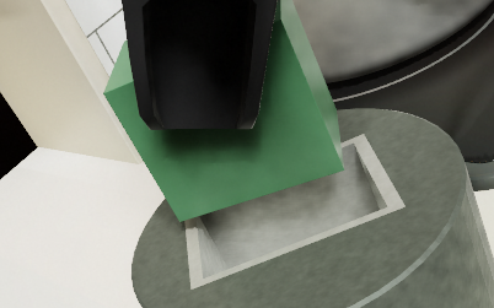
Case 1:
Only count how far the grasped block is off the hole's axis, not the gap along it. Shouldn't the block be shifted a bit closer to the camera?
Yes
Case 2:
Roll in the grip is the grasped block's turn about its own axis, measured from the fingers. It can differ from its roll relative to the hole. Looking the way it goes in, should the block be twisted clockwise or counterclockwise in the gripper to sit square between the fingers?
It should be twisted counterclockwise in the gripper.
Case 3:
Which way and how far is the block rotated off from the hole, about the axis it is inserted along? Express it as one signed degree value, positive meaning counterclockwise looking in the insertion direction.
-10°
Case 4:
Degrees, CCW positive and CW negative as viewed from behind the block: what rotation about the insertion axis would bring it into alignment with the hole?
10°
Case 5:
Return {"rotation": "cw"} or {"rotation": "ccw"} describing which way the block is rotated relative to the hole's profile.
{"rotation": "cw"}
